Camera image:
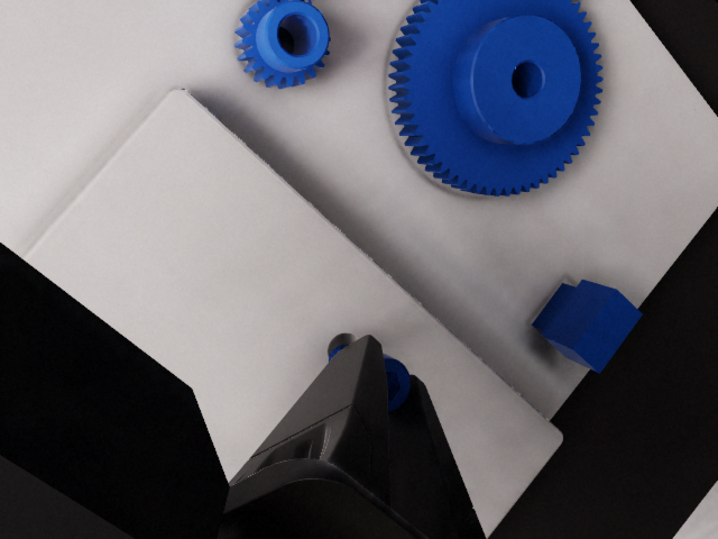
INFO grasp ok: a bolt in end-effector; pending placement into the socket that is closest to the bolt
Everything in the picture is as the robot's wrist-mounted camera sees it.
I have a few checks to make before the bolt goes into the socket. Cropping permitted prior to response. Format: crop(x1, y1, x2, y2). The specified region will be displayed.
crop(270, 300, 390, 420)
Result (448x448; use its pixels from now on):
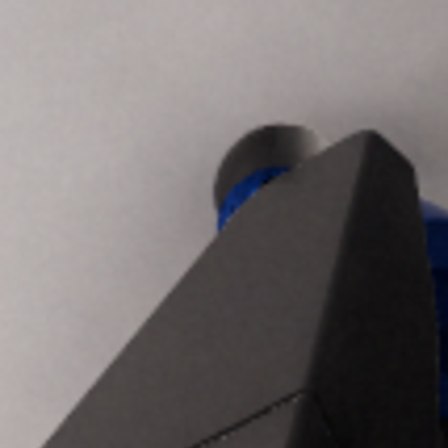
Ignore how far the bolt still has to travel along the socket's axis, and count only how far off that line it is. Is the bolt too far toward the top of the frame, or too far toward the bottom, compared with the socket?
Too far toward the bottom
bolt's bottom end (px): (270, 221)
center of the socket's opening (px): (277, 187)
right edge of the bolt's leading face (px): (325, 215)
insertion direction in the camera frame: [-0.33, -0.17, 0.93]
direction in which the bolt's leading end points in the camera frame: [-0.37, -0.11, 0.92]
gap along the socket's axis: 2 mm
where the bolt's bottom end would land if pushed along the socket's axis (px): (261, 213)
